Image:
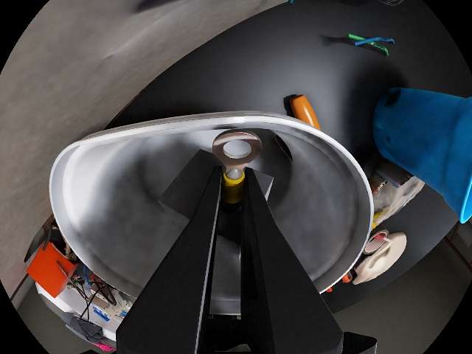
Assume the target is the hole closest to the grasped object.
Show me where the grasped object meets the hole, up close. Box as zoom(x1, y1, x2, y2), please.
zoom(150, 100, 280, 230)
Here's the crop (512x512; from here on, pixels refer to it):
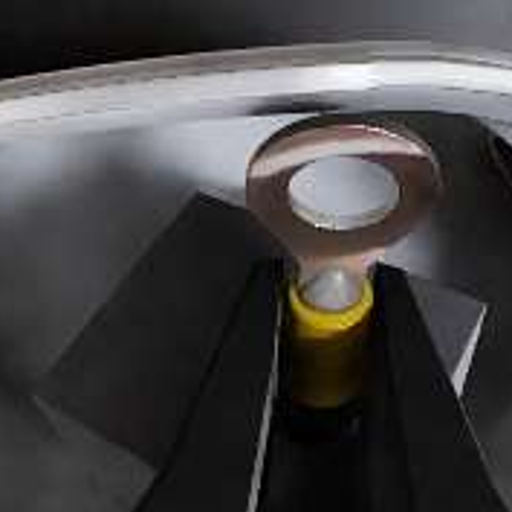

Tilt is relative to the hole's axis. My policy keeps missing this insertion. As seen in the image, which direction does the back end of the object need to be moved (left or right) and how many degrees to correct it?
Left, 4 degrees

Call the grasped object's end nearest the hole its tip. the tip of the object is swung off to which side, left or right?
left

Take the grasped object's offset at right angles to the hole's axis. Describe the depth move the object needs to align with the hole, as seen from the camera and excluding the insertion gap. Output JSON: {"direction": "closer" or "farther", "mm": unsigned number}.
{"direction": "farther", "mm": 1.9}

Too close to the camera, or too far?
Too close.

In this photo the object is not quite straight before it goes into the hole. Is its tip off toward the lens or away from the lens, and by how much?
Away from the lens, 6°

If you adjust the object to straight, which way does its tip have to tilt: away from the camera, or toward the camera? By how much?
Toward the camera, 6 degrees

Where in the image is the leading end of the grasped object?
[320, 365]

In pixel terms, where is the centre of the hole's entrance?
[309, 397]

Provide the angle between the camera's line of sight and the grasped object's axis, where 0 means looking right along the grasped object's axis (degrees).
25

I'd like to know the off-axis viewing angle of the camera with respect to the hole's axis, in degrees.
28

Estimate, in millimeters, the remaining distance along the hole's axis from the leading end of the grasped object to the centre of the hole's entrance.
12.3 mm

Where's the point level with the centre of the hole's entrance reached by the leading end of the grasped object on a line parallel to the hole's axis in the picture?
[322, 408]

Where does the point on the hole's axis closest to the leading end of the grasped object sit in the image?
[306, 354]
